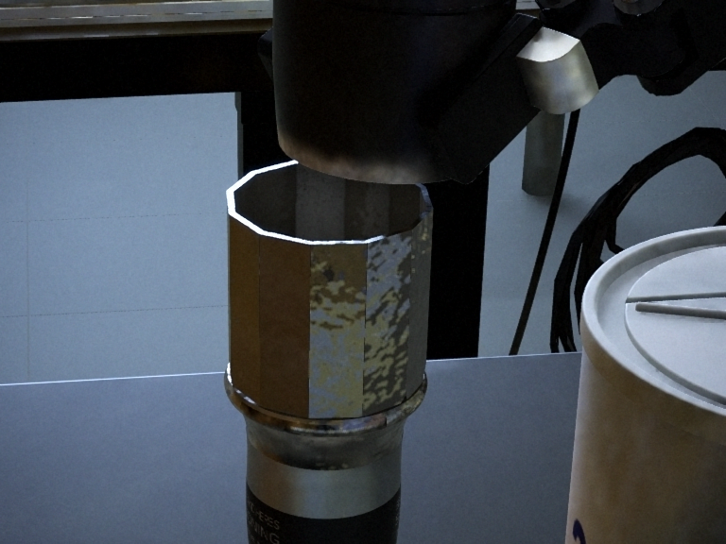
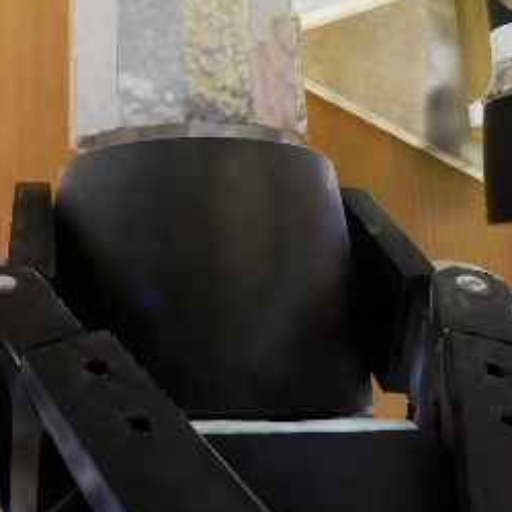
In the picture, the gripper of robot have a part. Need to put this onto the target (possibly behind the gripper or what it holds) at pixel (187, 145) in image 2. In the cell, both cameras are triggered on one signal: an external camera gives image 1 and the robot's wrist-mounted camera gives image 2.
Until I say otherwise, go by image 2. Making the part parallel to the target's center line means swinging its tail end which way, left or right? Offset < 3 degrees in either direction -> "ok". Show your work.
Leading end at (194, 168)
30 mm back along its center line: (199, 332)
If it were straight, that would be at (200, 332)
The difference has a component of 1.0 px left
At about 5.57 px/mm, that's 1.0 / 5.57 = 0.2 mm
Its tail end leans asin(0.2 / 30) = 0° that way
Final answer: ok

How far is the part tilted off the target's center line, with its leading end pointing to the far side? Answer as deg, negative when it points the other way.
4

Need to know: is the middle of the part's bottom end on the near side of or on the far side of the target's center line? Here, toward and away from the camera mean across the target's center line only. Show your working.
Image 2: leading end at (194, 168), target at (187, 145)
Image 1: leading end at (381, 149), target at (329, 198)
Let g be the gap along the axis, d the offset away from image 2's camera, and s the offset to the right in image 2
s ≈ 1.1 mm
In image 2 it looks 4.4 mm out along the axis: 0.99 g + 0.17 d = 4.4
In image 1 it looks 12.5 mm across the axis (right is positive): -0.63 d + 0.77 s = 12.5
Solving: g = 7.6 mm, d = -18.5 mm
Final answer: Near side
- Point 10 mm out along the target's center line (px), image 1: (330, 160)
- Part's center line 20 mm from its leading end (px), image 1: (388, 71)
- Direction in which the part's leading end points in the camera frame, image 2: [-0.01, -0.96, 0.29]
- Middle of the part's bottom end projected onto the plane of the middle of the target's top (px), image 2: (192, 129)
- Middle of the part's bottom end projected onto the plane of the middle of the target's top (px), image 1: (380, 177)

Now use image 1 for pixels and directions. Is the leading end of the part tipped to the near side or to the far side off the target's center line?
Near side
